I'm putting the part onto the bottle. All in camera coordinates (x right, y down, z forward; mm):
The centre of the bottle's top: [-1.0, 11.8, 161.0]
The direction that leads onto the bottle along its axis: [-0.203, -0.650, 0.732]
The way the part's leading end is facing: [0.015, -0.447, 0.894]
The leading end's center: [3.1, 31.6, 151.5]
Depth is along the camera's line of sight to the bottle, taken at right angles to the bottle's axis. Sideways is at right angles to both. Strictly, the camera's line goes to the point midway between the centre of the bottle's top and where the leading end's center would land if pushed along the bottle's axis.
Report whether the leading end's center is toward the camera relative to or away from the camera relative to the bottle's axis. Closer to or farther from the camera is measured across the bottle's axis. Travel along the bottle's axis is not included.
Away

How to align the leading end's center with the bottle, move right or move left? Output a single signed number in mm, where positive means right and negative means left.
1.6

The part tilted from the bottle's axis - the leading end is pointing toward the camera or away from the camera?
Away

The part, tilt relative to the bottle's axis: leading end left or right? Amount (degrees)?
Right, 9°
